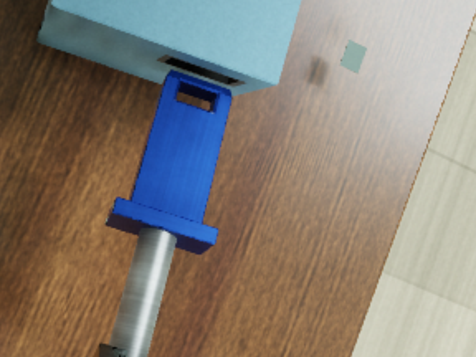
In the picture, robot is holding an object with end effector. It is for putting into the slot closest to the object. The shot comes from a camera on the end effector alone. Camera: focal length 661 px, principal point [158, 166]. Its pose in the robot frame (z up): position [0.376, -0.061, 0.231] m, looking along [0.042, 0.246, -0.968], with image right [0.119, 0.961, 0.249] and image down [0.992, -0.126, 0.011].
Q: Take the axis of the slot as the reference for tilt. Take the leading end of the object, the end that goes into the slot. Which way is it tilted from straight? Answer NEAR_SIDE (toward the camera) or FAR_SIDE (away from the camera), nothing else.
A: FAR_SIDE

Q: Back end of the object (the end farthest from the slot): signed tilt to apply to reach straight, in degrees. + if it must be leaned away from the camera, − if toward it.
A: 18°

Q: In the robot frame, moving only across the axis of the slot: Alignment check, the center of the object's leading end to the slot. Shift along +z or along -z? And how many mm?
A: 7 mm -z

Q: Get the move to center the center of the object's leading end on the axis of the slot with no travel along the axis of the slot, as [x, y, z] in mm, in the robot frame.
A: [0.6, 1.5, -6.7]

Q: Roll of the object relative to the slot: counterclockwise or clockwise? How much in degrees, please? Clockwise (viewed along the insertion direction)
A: 7 degrees counterclockwise

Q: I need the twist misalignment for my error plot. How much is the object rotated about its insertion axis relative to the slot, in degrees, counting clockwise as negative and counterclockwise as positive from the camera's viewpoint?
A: 7°

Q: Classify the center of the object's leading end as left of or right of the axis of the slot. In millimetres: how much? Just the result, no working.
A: 0 mm

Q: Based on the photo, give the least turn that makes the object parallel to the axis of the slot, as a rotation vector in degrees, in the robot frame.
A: [7, 16, 4]

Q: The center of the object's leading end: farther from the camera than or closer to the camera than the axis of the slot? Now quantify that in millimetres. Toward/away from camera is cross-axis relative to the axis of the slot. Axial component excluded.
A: Unclear from this view: probably between 11 mm closer and 1 mm closer. I'd look again from closer, or from another side.

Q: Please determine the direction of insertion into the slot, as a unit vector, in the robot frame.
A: [-0.92, 0.40, 0.00]

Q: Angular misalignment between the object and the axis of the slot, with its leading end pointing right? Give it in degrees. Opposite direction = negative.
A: -1

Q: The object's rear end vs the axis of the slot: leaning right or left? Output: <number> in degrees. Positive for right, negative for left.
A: 1
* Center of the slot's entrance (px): [201, 71]
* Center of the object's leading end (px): [198, 83]
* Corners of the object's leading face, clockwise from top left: [170, 67], [232, 88], [225, 99], [164, 78]
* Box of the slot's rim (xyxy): [163, 57, 239, 84]
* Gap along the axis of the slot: 5 mm
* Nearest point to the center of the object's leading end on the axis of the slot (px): [196, 87]
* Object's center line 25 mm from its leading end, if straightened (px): [174, 166]
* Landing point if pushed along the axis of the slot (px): [203, 66]
